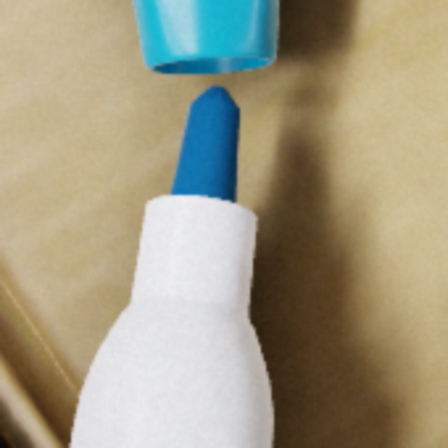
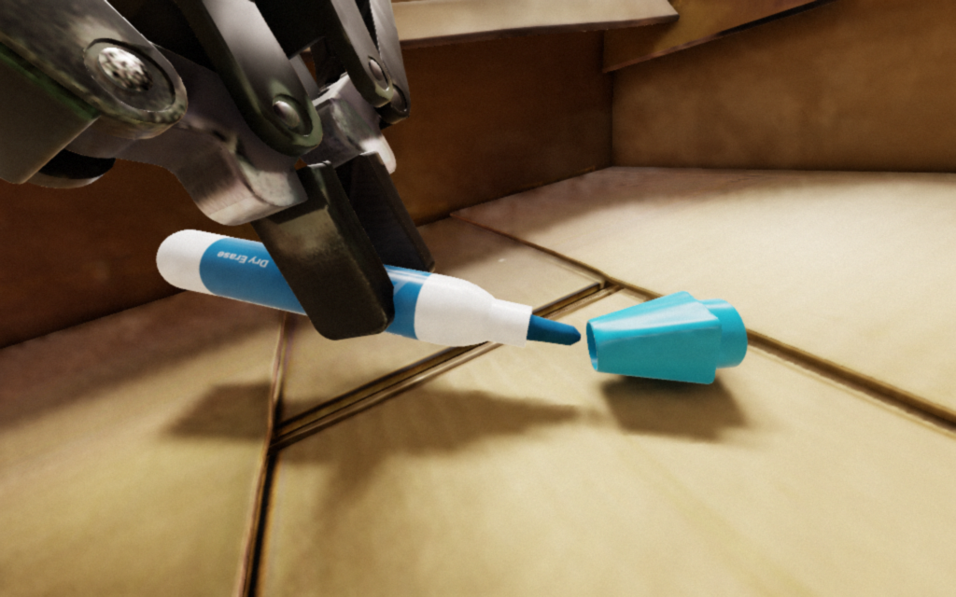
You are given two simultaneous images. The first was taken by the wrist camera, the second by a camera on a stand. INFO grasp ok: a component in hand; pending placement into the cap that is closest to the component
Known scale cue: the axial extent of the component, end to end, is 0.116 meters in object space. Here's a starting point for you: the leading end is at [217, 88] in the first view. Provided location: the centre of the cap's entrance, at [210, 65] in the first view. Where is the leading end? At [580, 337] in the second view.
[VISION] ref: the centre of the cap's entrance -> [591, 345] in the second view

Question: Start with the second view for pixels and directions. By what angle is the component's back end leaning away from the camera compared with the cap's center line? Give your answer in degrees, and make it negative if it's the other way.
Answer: 0
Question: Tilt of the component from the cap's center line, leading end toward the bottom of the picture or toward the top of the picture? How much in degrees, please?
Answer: 18° down
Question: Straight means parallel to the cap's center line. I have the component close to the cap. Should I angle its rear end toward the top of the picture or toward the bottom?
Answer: Bottom
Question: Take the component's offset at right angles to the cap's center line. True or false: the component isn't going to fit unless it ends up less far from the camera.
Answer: False
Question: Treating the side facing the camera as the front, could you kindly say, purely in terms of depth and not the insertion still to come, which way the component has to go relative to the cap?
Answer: Toward the back
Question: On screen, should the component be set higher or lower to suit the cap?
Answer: lower
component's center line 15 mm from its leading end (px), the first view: [197, 244]
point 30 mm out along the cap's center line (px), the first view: [231, 385]
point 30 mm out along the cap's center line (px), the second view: [467, 358]
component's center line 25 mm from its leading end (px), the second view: [476, 316]
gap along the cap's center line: 2 mm
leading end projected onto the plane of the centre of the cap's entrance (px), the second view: [591, 336]
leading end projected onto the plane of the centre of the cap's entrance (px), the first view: [215, 61]
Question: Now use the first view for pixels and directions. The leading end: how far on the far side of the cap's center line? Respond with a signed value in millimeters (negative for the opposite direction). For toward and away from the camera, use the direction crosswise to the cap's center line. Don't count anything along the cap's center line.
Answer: -3
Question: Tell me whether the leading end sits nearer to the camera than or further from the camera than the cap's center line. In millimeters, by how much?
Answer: 3 mm nearer
